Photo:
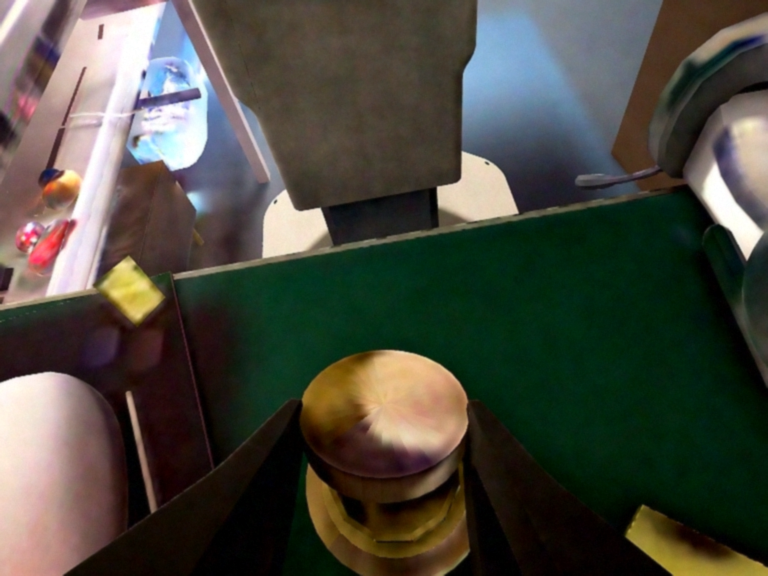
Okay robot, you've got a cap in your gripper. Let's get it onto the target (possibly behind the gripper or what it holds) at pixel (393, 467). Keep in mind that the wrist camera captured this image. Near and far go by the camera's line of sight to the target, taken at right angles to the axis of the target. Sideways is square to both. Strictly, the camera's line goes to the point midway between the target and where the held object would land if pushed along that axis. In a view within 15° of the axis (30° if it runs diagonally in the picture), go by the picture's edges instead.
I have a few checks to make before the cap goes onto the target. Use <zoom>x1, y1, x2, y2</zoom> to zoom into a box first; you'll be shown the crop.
<zoom>260, 226, 610, 576</zoom>
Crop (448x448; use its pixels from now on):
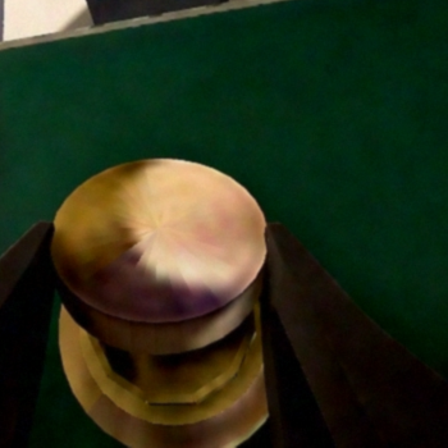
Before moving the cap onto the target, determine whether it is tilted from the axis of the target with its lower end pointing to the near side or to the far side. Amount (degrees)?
20.5° to the near side
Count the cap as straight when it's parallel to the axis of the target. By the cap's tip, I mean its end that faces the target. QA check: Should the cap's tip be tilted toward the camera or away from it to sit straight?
The tip should be tilted 20.5° away from the camera.
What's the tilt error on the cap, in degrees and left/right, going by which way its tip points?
15.2° left
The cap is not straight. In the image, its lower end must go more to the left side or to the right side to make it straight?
right
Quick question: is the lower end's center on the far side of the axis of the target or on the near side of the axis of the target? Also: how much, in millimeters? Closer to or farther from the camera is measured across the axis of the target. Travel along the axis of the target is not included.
6.5 mm to the far side
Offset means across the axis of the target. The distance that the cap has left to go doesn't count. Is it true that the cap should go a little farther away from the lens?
No
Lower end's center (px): x=159, y=259
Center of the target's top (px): x=170, y=308
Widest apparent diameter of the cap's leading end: 210 px
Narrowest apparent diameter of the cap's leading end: 165 px
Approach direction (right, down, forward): [0.13, 0.54, 0.83]
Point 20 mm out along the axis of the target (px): x=157, y=282
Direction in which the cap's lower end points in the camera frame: [0.02, 0.85, 0.53]
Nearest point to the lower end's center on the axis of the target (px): x=164, y=295
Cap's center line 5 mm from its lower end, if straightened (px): x=156, y=251
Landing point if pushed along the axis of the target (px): x=166, y=274
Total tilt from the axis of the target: 25.3°
